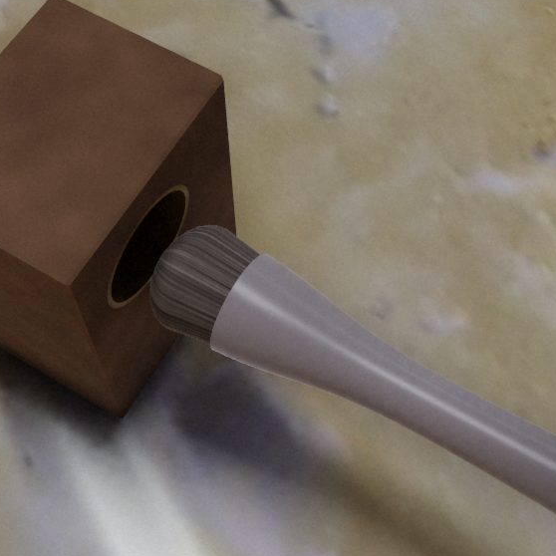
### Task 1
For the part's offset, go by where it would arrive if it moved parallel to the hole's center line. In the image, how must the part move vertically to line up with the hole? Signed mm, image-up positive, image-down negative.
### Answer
+0.8 mm
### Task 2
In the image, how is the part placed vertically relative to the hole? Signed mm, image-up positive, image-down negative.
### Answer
-0.8 mm
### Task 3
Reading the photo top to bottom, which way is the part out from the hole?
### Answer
Toward the bottom
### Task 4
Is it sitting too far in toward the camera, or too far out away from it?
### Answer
Too far out away from it
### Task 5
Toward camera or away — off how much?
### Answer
1.6 mm away from the camera.
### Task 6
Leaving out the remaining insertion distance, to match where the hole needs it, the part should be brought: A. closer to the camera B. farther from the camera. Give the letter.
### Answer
A
